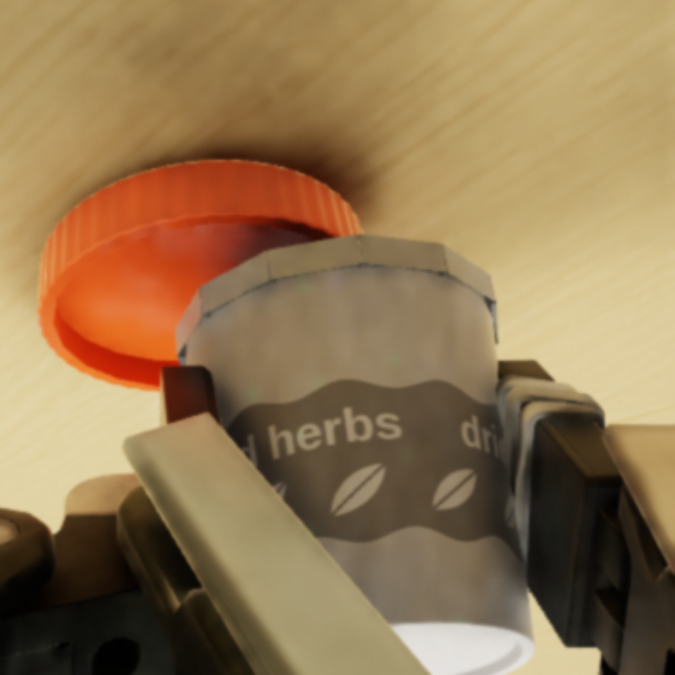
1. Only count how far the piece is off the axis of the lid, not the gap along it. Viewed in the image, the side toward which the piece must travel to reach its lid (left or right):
Left

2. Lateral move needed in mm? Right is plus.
-18.2 mm

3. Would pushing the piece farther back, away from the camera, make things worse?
No

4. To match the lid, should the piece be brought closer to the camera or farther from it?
Farther
